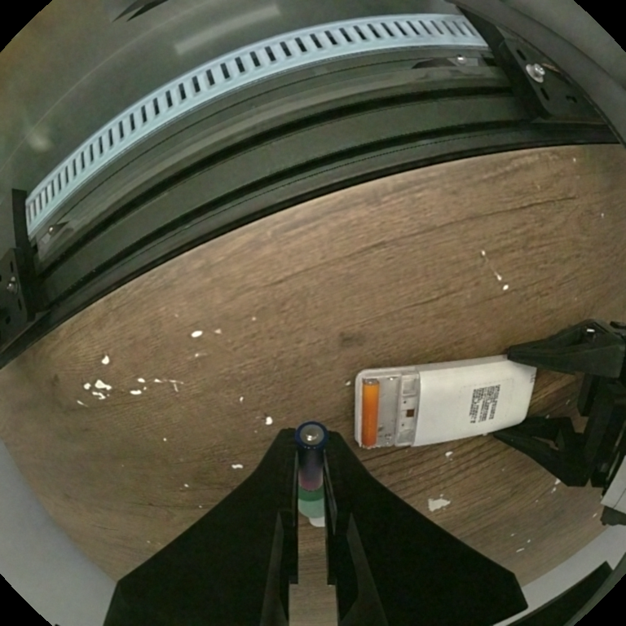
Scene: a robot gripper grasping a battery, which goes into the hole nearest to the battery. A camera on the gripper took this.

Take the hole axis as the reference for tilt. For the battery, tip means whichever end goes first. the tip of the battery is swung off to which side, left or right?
left

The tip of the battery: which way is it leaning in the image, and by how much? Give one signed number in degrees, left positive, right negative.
5°

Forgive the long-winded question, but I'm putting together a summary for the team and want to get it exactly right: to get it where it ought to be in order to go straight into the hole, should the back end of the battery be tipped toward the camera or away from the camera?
Away

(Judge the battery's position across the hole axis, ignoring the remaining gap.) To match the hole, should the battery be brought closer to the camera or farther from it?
Farther

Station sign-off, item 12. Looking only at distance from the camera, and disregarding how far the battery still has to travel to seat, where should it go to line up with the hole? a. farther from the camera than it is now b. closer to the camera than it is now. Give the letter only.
a
